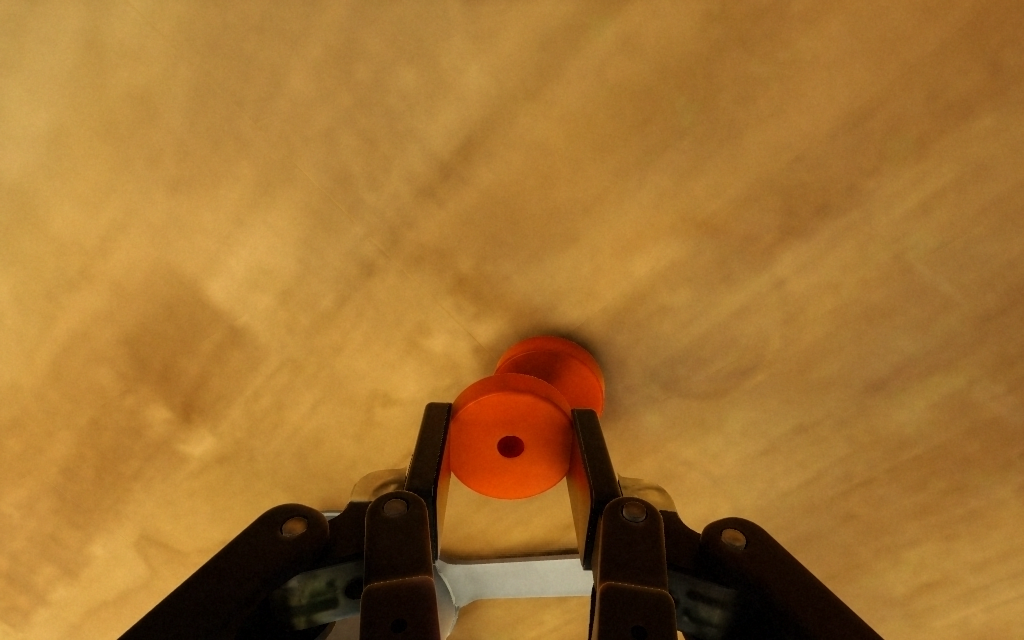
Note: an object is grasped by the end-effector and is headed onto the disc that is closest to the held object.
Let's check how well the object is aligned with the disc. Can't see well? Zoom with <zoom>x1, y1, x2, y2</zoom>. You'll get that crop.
<zoom>380, 250, 630, 500</zoom>
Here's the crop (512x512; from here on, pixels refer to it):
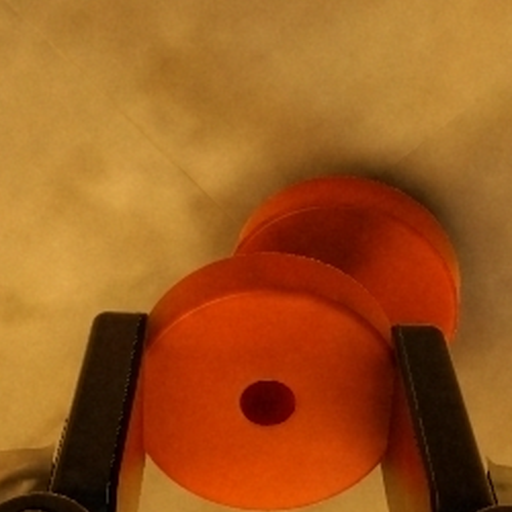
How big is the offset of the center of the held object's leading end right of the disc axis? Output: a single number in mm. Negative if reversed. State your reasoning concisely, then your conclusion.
Leading end at (267, 361), disc at (338, 308)
Gap along the axis ≈ 18.6 mm
Pushed straight on, it lands at (287, 290)
Its miss has a component of 54.2 px left
Scale that way ≈ 6.53 px/mm
Offset = 54.2 / 6.53 = 8.3 mm
So: -8.3
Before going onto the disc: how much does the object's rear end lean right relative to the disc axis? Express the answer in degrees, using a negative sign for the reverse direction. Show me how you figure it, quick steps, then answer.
Leading end at (267, 361)
10 mm back along its center line: (267, 406)
If it were straight, that would be at (254, 406)
The difference has a component of 12.8 px right
At about 7.62 px/mm, that's 12.8 / 7.62 = 1.7 mm
Its rear end leans asin(1.7 / 10) = 10° that way, so its leading end points left
So: +10
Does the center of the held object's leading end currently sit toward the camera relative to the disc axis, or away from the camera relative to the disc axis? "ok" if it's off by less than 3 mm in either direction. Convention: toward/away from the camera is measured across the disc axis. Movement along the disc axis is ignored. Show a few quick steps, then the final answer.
Leading end at (267, 361), disc at (338, 308)
Gap along the axis ≈ 18.6 mm
Pushed straight on, it lands at (287, 290)
Its miss has a component of 4.9 px toward the camera
Scale that way ≈ 5.48 px/mm
Offset = 4.9 / 5.48 = 0.9 mm
So: ok
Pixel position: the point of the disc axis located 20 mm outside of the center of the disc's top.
(322, 387)
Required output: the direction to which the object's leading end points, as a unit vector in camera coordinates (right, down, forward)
[-0.01, -0.42, 0.91]
